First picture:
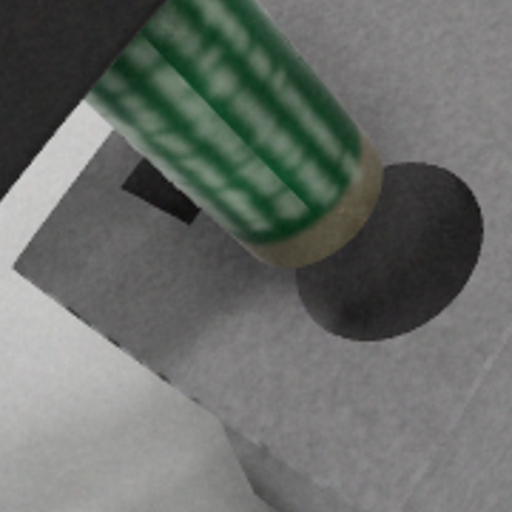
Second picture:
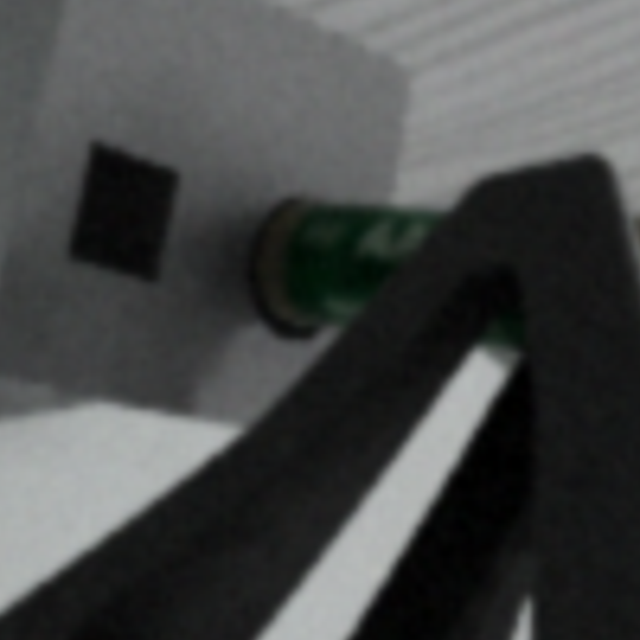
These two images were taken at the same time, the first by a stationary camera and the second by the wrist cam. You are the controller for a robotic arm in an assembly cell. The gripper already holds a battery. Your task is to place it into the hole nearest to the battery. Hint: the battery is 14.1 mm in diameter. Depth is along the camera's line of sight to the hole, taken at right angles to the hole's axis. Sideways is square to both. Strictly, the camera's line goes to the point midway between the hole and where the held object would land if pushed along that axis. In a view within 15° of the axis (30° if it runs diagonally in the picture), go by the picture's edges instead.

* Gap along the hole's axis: 4.7 mm
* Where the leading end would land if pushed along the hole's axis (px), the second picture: (268, 259)
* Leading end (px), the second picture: (298, 261)
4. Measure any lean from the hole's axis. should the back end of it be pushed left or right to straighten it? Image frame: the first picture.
right
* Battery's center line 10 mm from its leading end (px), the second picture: (363, 268)
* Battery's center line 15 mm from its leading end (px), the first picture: (217, 98)
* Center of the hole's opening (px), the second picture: (301, 268)
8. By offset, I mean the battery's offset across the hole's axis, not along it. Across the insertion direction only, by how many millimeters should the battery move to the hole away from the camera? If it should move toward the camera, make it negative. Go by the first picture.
-5.3 mm
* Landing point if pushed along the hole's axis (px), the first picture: (338, 228)
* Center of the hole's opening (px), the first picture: (386, 247)
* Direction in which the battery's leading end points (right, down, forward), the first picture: [0.39, 0.53, 0.75]
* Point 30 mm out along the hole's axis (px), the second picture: (511, 281)
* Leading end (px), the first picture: (314, 200)
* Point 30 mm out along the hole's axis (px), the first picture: (201, 21)
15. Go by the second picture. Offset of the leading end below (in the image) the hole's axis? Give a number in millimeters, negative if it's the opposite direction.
-0.7
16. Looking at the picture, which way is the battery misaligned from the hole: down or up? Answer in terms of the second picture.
Up
